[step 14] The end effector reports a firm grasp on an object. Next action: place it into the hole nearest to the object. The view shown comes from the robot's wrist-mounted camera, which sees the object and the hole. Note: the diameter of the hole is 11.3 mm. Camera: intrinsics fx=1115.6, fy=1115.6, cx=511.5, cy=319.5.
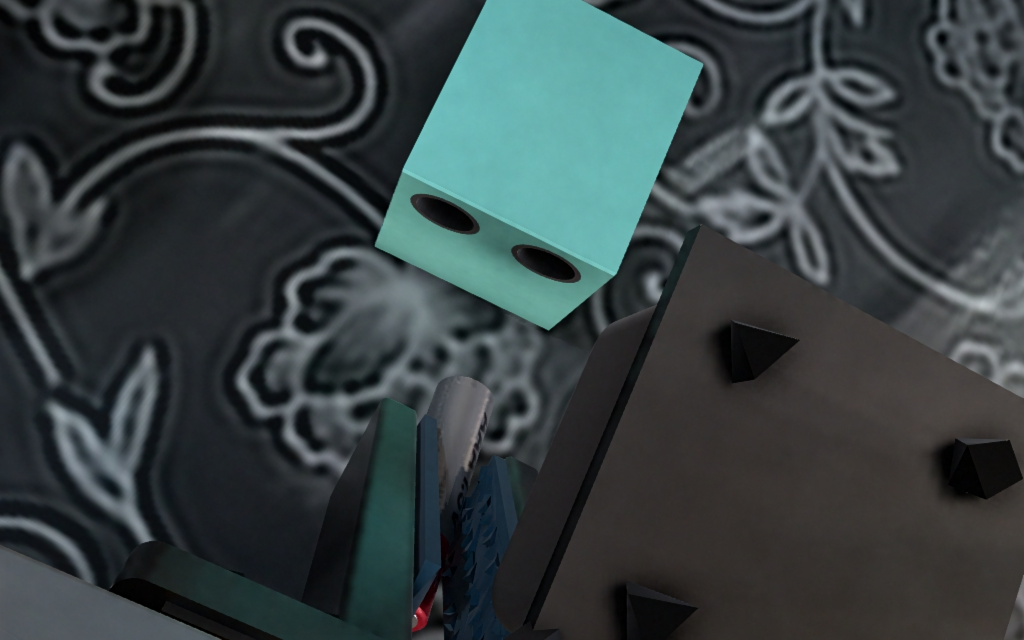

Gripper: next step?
Swing the object's tail end 5° left and 26° farther from the camera, pivoting on its leading end. Move the object 3.7 mm right and 2.5 mm farther from the camera. Then guide it straight in.
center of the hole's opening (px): (545, 264)
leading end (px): (466, 393)
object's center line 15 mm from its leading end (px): (443, 462)
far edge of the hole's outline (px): (541, 273)
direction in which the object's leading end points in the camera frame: [0.22, -0.69, 0.69]
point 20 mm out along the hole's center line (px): (502, 362)
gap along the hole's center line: 28.4 mm
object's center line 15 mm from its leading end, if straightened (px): (430, 473)
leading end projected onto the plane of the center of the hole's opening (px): (529, 251)
